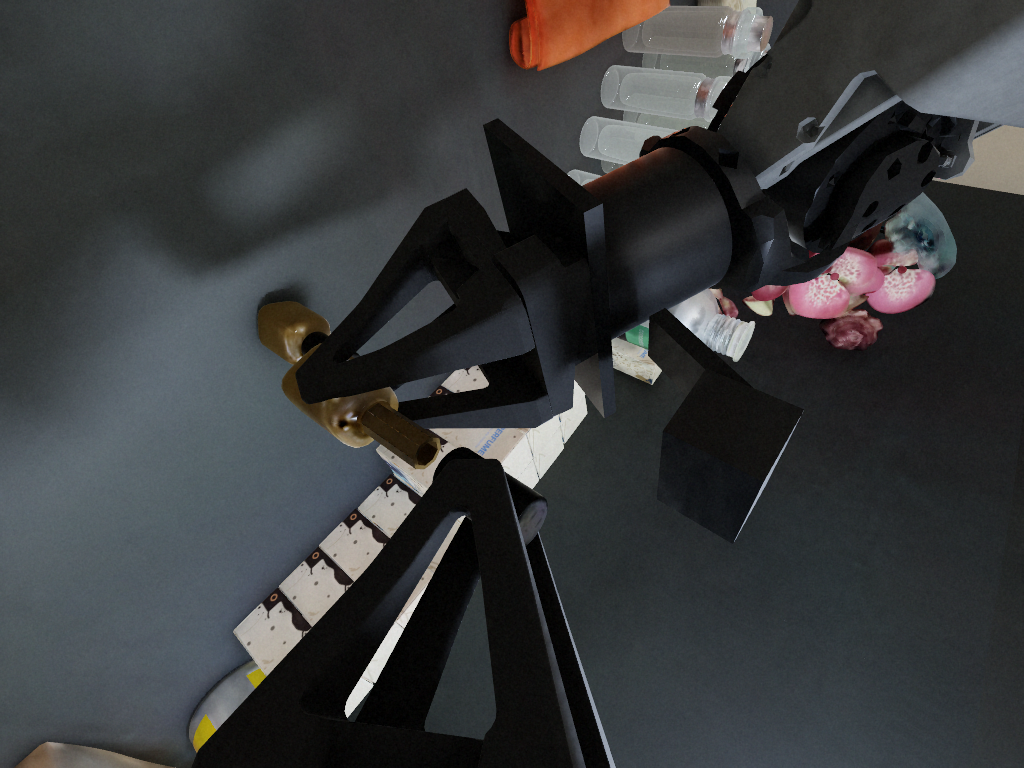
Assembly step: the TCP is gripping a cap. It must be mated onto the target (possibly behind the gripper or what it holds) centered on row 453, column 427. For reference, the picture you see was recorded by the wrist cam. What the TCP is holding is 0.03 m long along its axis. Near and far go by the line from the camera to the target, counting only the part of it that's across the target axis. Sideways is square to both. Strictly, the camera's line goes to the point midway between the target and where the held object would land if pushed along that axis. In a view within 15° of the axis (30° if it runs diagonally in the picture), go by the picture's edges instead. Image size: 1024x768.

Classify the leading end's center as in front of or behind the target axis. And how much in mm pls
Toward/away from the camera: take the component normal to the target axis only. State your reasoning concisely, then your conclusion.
Leading end at (451, 470), target at (427, 453)
Gap along the axis ≈ 14.6 mm
Pushed straight on, it lands at (417, 446)
Its miss has a component of 12.4 px toward the viewer
Scale that way ≈ 1.84 px/mm
Offset = 12.4 / 1.84 = 6.7 mm
Final answer: in front, 6.7 mm
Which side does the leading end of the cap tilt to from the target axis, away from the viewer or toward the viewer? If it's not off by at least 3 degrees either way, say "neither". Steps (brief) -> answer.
If it were straight, the cap would be seen about 60° from end-on
It's seen about 56° from end-on
Its back end leans 60 - 56 = 4° toward the viewer, so its leading end points away from the viewer
Final answer: away
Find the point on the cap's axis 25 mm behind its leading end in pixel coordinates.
(517, 515)
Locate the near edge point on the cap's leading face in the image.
(438, 461)
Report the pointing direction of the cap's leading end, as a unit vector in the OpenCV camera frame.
[-0.75, -0.38, 0.54]
